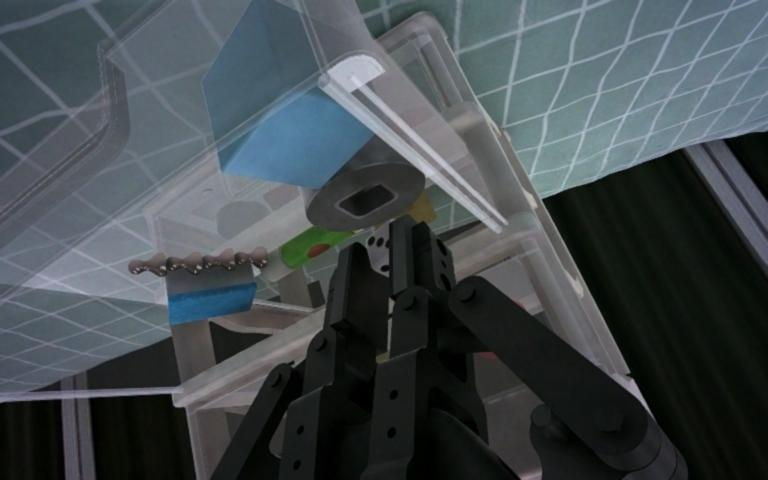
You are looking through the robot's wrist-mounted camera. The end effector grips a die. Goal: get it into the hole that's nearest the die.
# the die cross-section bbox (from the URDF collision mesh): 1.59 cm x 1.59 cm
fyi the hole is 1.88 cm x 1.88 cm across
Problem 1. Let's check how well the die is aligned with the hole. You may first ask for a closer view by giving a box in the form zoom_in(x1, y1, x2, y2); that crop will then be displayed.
zoom_in(330, 160, 450, 280)
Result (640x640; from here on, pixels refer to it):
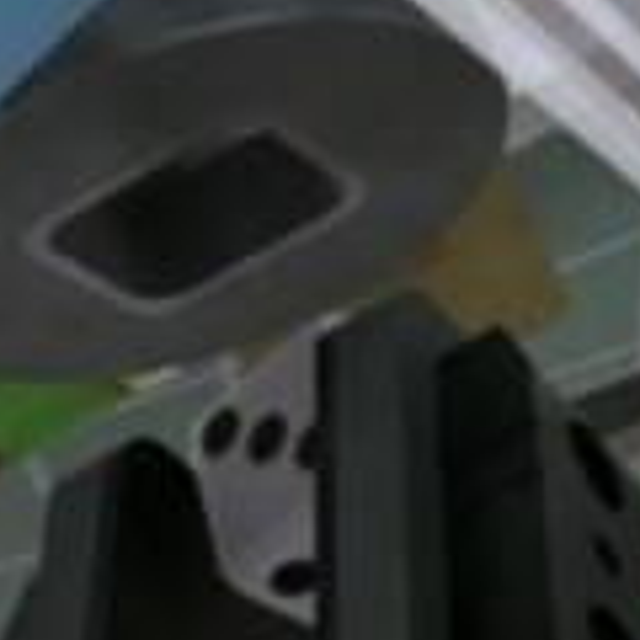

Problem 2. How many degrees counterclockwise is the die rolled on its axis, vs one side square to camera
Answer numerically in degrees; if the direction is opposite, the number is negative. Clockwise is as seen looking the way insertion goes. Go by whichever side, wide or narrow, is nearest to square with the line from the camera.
33

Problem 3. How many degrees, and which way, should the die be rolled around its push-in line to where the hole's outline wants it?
13° clockwise.

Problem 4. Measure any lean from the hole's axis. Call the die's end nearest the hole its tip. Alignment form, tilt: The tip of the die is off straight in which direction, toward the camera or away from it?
The tip is off straight by 20° away from the camera.

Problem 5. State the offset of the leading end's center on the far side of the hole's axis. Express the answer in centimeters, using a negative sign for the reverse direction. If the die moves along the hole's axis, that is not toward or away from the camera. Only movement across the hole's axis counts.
-0.04

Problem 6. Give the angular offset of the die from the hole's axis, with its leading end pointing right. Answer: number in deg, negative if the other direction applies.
3
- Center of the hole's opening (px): [199, 217]
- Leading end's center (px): [323, 402]
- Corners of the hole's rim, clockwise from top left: [31, 238], [247, 115], [358, 197], [156, 308]
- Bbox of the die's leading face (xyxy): [173, 291, 470, 504]
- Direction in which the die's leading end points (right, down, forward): [-0.20, -0.71, 0.68]
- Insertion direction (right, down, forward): [-0.31, -0.87, 0.39]
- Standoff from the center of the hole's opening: 1.78 cm
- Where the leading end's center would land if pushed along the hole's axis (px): [248, 196]
